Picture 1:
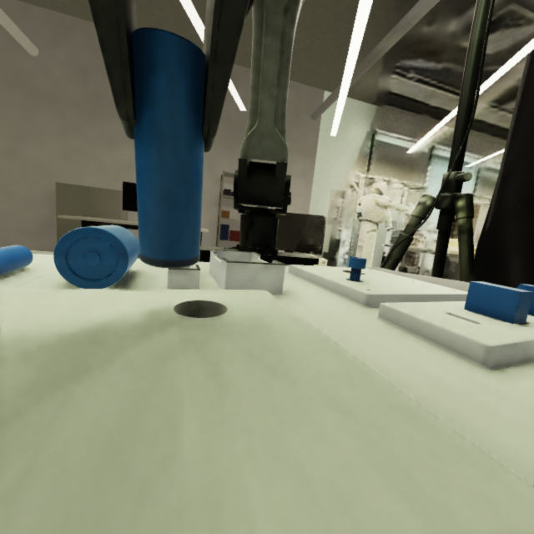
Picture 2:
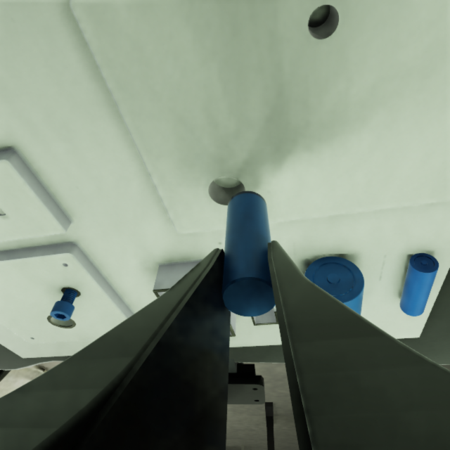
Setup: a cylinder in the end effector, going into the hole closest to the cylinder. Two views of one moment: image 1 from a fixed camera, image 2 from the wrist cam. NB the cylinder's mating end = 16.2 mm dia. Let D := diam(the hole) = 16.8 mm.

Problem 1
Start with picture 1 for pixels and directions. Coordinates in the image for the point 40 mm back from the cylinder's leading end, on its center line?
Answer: (171, 99)
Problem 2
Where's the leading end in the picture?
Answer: (170, 259)
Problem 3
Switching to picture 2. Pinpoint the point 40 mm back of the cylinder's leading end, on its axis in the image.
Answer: (248, 275)
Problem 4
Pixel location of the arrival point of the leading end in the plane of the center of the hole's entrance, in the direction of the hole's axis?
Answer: (247, 183)
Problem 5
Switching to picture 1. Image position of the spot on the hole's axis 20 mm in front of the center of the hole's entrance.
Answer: (205, 246)
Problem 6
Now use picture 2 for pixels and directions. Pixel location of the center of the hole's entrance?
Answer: (226, 191)
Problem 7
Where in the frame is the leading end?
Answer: (247, 207)
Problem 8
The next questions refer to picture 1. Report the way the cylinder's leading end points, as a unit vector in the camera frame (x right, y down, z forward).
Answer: [-0.13, 0.94, 0.32]
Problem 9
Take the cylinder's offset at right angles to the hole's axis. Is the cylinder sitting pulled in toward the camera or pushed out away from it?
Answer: Pulled in toward the camera, 3.4 mm.
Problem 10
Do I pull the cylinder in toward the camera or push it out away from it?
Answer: Push it out away from the camera, 3.4 mm.
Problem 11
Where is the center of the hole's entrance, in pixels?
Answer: (201, 307)
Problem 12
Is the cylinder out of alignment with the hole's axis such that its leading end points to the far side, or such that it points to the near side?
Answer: Far side
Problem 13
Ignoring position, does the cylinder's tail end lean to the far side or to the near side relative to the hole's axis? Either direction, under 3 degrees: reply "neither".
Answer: Near side
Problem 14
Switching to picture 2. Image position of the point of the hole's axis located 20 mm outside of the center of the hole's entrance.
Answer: (224, 222)
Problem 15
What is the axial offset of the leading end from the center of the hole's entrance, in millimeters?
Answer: 16.0 mm
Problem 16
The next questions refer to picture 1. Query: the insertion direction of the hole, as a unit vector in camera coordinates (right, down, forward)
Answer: [-0.10, 0.98, 0.15]
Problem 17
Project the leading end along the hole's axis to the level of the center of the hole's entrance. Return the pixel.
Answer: (168, 311)
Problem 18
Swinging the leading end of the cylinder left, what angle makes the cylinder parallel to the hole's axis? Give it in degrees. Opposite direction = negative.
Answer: 1
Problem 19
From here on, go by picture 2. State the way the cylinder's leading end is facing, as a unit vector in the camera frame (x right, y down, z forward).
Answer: [0.05, -0.56, 0.82]
